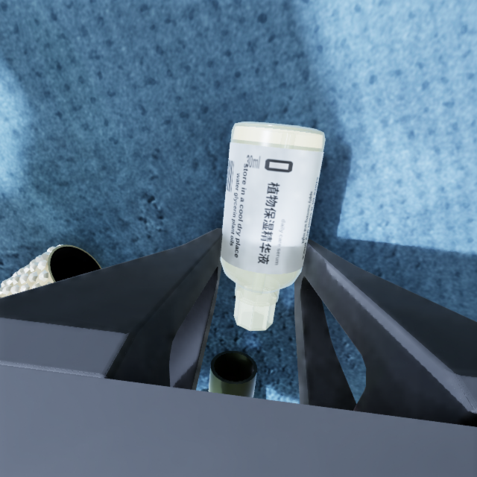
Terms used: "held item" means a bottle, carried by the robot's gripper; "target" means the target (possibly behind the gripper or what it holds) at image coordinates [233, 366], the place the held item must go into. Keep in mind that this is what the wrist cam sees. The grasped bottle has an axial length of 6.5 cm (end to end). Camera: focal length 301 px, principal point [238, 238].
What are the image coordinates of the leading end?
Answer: [253, 319]
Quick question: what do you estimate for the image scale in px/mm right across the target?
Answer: 2.6
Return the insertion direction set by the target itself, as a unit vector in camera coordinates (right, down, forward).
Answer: [-0.10, 0.95, 0.30]
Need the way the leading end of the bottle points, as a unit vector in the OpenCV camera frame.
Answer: [-0.10, 0.95, 0.31]
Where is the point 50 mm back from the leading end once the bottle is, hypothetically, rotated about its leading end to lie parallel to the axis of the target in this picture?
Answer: [270, 178]
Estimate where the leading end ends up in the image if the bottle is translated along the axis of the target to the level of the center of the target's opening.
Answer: [246, 371]
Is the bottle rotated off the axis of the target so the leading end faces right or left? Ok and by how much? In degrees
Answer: 0°
